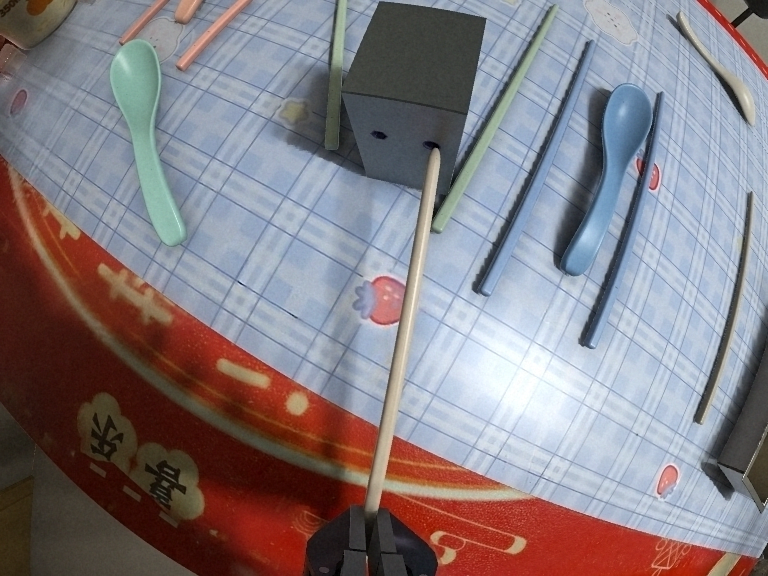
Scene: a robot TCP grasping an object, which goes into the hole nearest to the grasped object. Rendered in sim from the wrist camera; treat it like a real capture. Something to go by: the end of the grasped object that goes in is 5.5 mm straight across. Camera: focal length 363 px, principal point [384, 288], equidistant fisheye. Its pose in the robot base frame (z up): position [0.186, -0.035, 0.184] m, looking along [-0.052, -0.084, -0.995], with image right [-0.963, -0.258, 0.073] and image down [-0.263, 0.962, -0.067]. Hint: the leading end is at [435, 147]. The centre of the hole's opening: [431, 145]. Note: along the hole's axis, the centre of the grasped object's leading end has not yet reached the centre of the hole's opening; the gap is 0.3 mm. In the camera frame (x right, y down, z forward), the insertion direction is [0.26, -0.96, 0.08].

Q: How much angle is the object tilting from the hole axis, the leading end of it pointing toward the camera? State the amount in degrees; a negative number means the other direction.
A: 7

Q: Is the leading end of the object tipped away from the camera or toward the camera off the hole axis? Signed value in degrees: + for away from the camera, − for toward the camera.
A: -7

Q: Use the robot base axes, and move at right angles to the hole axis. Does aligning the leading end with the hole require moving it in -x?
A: no

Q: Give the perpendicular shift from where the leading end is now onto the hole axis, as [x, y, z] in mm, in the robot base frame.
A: [1.8, 0.0, 0.1]

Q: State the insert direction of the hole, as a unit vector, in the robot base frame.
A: [0.00, -1.00, 0.00]

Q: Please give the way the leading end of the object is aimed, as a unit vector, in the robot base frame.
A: [0.10, -0.99, 0.12]

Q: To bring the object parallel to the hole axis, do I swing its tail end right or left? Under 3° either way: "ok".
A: left

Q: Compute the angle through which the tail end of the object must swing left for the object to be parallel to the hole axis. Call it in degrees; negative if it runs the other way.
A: 5
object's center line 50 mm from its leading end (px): [415, 271]
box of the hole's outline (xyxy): [424, 141, 439, 149]
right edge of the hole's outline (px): [439, 147]
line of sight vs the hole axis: 62°
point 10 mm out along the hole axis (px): [426, 167]
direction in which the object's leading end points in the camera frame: [0.17, -0.98, -0.04]
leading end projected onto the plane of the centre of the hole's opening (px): [436, 147]
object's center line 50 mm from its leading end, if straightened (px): [405, 267]
